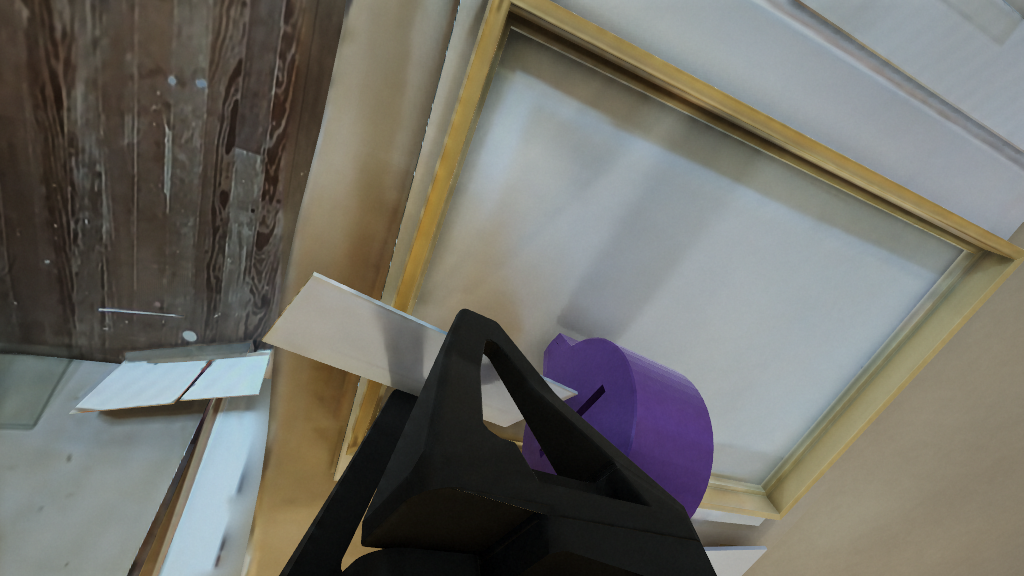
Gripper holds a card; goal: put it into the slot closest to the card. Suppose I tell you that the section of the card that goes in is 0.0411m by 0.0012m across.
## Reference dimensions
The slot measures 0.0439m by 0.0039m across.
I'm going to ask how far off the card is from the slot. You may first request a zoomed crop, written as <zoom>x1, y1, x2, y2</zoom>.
<zoom>240, 126, 690, 576</zoom>
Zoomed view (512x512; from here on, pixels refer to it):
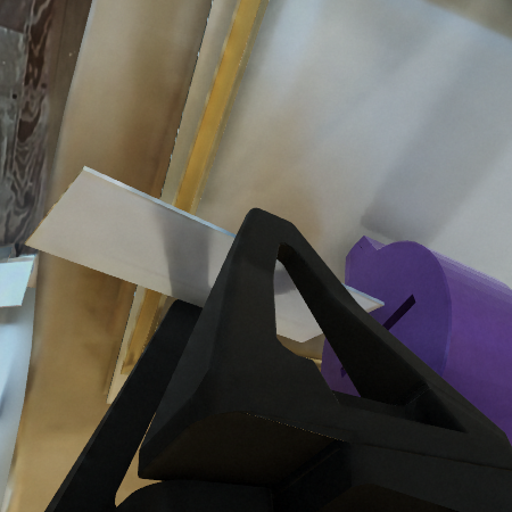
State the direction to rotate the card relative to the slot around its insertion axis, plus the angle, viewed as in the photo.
counterclockwise, 17°
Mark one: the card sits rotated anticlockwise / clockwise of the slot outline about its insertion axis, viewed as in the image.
clockwise
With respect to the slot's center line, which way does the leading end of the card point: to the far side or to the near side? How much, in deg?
Far side, 10 degrees
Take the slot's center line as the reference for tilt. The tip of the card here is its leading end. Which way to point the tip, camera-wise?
Toward the camera.
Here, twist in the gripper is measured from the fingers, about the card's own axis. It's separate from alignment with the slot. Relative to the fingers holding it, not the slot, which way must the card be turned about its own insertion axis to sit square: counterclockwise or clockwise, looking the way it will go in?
Counterclockwise
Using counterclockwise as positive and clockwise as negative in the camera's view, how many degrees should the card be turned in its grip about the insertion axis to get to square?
+16°
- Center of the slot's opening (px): [375, 337]
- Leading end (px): [340, 324]
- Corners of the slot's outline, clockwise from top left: [412, 293], [416, 302], [341, 378], [340, 369]
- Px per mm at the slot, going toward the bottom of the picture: 3.0
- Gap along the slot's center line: 14.4 mm
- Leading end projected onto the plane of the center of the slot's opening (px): [374, 336]
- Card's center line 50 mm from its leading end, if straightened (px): [203, 275]
